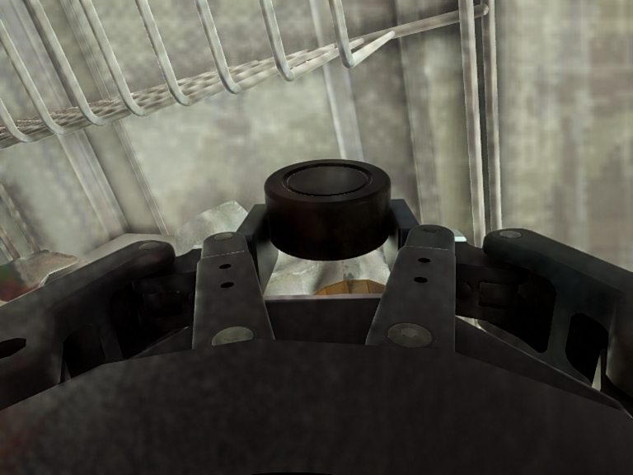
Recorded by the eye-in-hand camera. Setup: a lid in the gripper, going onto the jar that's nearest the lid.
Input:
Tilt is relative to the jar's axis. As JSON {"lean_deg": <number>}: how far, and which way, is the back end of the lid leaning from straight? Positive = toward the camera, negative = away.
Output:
{"lean_deg": 4}

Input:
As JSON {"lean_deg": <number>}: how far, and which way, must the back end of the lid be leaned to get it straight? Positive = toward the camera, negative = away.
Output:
{"lean_deg": -4}

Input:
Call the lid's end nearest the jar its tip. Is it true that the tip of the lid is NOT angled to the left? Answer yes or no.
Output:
no

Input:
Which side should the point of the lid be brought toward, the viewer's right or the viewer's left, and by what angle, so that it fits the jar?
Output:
The viewer's right, 10°
